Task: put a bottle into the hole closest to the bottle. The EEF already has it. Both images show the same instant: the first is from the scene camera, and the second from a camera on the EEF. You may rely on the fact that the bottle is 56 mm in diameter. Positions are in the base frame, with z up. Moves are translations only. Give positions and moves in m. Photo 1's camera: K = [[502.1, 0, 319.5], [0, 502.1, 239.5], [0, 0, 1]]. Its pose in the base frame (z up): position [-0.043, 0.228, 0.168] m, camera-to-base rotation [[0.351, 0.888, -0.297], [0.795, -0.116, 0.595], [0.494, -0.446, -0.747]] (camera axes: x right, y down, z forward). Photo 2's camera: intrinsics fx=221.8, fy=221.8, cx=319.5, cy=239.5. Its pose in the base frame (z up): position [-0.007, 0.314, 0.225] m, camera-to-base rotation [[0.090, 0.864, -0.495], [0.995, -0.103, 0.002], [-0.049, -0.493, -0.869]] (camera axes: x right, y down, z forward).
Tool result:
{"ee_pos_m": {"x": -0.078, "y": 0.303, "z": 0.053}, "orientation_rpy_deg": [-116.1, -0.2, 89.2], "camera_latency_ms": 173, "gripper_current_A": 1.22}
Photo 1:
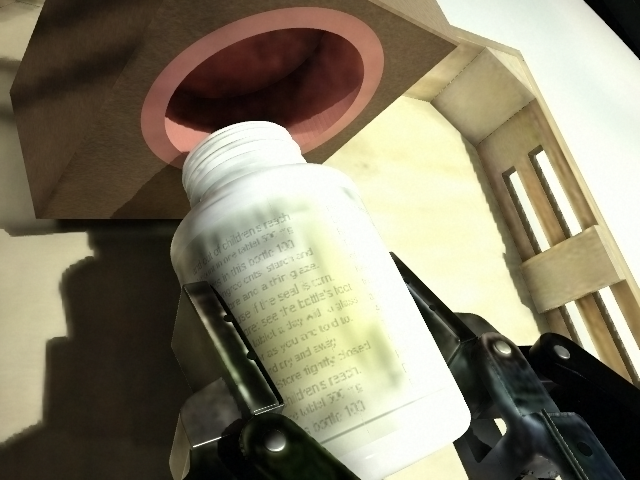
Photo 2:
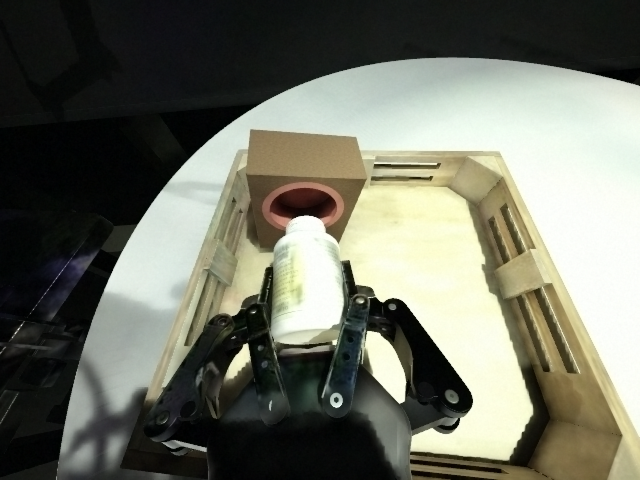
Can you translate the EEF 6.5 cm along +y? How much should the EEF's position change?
{"x": 0.000, "y": 0.065, "z": 0.000}

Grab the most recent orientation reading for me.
[-116.1, -0.2, 89.2]
